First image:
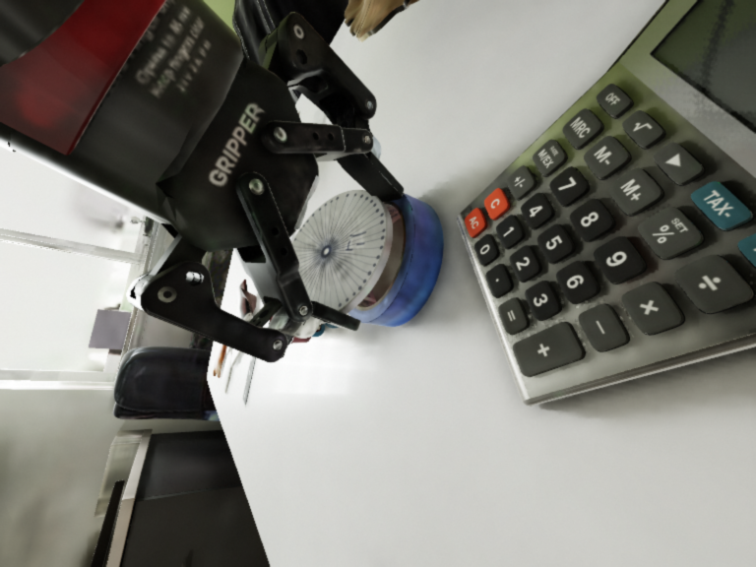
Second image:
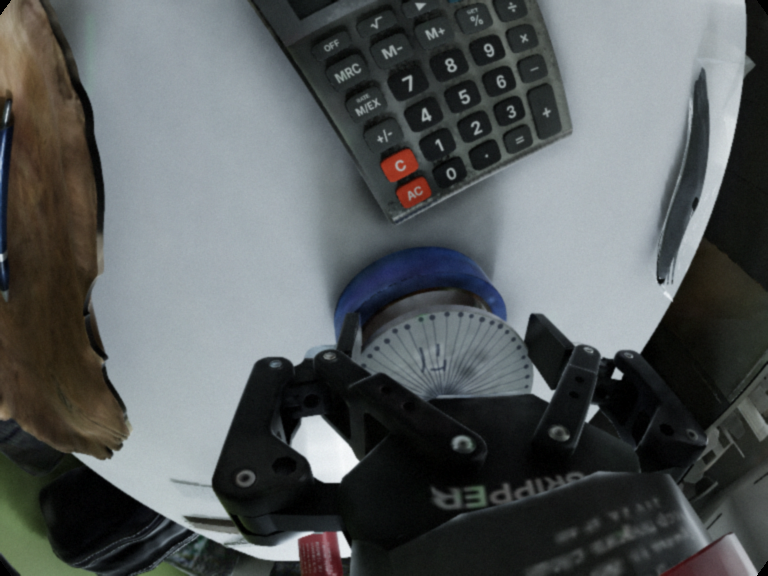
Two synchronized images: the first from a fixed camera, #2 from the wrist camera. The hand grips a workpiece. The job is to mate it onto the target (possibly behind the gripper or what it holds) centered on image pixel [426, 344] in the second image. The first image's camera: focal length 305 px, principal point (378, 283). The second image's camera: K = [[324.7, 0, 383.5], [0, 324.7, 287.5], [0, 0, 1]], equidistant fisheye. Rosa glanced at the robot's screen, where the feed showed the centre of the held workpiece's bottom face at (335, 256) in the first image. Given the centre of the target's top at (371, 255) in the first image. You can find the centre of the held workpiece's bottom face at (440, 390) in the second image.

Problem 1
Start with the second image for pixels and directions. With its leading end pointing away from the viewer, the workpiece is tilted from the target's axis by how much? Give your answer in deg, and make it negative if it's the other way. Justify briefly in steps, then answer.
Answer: Leading end at (440, 390)
10 mm back along its center line: (443, 401)
If it were straight, that would be at (446, 405)
The difference has a component of 3.1 px toward the viewer
At about 0.91 px/mm, that's 3.1 / 0.91 = 3.4 mm
Its back end leans asin(3.4 / 10) = 20° that way, so its leading end points away from the viewer
Answer: 20
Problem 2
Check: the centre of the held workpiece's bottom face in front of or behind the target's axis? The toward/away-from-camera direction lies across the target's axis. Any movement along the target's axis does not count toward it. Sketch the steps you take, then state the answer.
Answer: The second image: leading end at (440, 390), target at (426, 344)
The first image: leading end at (335, 256), target at (371, 255)
Let g be the gap along the axis, d the offset away from the second image's camera, and s the offset to the right in the second image
s ≈ -1.4 mm
In the second image it looks 26.2 mm out along the axis: 0.77 g + 0.64 d = 26.2
In the first image it looks 7.9 mm across the axis (down is positive): 0.57 d + 0.82 s = 7.9
Solving: g = 20.8 mm, d = 15.9 mm
Answer: behind
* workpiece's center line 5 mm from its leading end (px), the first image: (330, 253)
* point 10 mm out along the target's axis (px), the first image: (359, 251)
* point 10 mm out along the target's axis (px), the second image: (431, 358)
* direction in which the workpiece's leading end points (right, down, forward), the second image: [0.00, -0.33, 0.94]
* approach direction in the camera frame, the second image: [-0.18, -0.59, 0.79]
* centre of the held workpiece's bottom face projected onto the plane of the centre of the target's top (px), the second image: (430, 362)
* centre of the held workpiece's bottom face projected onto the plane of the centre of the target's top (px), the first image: (359, 262)
